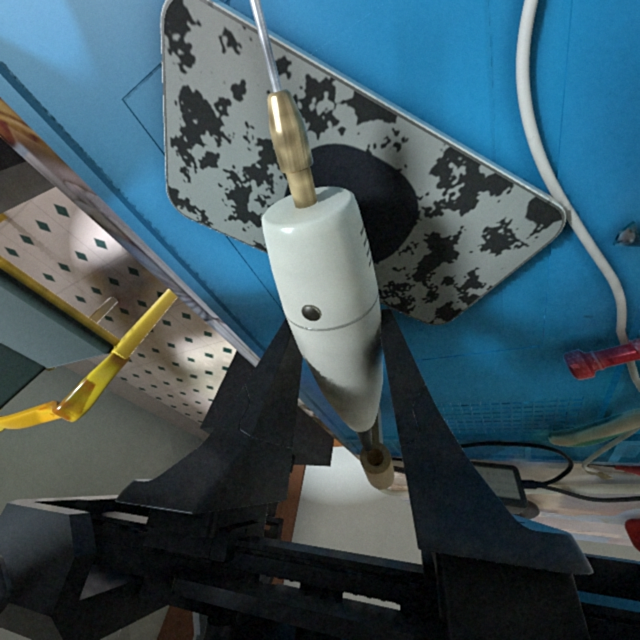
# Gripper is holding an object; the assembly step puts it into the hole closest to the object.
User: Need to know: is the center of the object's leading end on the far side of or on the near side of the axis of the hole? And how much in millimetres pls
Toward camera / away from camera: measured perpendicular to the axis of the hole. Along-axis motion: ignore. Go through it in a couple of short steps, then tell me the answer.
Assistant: Leading end at (367, 446), hole at (374, 457)
Gap along the axis ≈ 2.1 mm
Pushed straight in, it lands at (368, 447)
Its miss has a component of 10.9 px to the far side
Scale that way ≈ 1.54 px/mm
Offset = 10.9 / 1.54 = 7.1 mm
So: Far side, 7.1 mm
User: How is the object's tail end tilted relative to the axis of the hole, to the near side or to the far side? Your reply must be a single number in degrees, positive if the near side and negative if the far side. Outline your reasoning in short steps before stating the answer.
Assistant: If it were straight, the object would be seen about 21° from end-on
It's seen about 23° from end-on
Its tail end leans 23 - 21 = 2° to the far side, so its leading end points to the near side
So: -2
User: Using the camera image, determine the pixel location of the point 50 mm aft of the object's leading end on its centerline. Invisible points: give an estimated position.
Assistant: (358, 409)
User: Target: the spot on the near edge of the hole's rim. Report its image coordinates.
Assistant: (377, 466)
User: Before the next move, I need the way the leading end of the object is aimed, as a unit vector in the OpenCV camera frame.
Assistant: [0.22, 0.72, 0.65]
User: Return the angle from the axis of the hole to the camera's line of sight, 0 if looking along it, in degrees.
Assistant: 19°
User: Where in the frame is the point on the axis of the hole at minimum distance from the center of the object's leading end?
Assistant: (374, 456)
